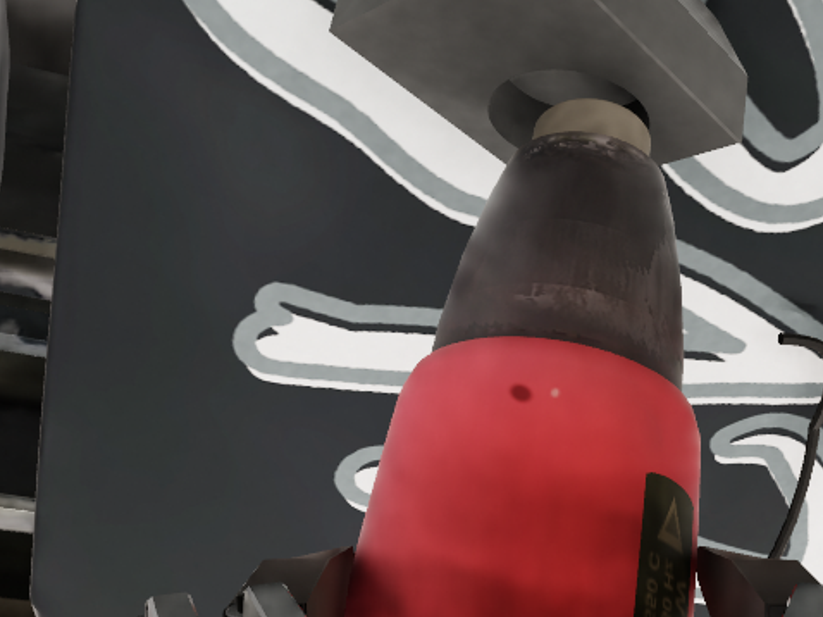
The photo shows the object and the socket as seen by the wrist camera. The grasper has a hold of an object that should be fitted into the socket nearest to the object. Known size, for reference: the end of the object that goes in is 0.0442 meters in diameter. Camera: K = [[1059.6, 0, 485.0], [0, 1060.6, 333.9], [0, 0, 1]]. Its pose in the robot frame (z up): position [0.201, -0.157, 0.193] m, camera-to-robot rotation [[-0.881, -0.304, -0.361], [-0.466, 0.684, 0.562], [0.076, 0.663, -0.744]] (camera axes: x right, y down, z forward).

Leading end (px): (592, 136)
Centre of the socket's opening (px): (567, 120)
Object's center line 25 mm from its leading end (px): (580, 210)
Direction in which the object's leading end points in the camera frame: [0.17, -0.87, 0.47]
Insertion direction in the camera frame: [0.17, -0.92, 0.37]
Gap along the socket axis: 10 mm
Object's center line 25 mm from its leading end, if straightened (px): (580, 216)
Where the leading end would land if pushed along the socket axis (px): (597, 105)
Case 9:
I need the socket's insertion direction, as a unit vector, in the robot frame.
[0.00, -0.50, -0.87]
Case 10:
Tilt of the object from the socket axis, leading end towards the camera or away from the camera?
Away
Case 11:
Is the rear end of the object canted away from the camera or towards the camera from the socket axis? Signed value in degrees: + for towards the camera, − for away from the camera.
6.8
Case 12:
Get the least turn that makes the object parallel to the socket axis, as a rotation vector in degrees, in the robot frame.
[-6, -3, 2]
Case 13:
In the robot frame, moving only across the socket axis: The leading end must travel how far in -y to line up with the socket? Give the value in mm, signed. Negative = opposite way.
-10
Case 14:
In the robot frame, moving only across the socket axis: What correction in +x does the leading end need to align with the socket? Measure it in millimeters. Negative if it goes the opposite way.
3
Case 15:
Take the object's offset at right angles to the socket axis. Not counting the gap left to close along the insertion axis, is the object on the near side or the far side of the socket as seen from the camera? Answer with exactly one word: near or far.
near
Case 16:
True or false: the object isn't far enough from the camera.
True
